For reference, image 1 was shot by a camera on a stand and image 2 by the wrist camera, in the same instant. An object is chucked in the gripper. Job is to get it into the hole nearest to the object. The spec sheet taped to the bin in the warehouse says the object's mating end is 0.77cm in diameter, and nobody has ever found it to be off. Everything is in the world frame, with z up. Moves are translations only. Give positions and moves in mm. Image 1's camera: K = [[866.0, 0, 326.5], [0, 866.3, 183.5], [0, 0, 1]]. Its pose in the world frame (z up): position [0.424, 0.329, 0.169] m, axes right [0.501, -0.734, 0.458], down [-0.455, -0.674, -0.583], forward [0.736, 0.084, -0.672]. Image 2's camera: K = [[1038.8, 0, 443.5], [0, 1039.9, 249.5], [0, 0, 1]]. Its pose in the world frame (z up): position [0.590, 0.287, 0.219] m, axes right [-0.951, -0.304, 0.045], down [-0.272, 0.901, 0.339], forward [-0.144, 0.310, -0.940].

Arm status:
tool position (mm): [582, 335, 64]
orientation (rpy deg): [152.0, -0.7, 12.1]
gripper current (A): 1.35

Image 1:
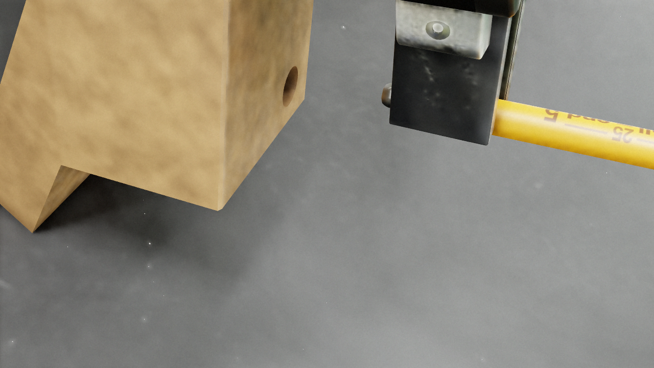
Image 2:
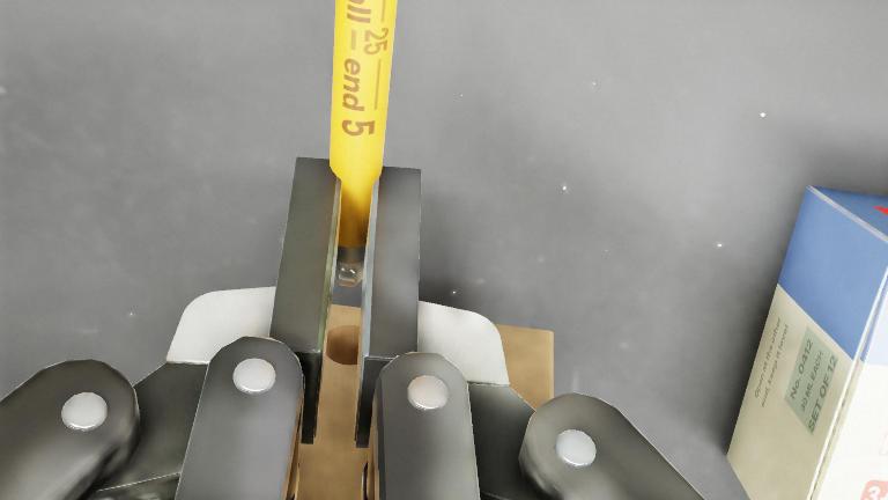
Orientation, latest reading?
[152.0, -0.7, 12.1]
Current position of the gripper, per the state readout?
[582, 335, 64]
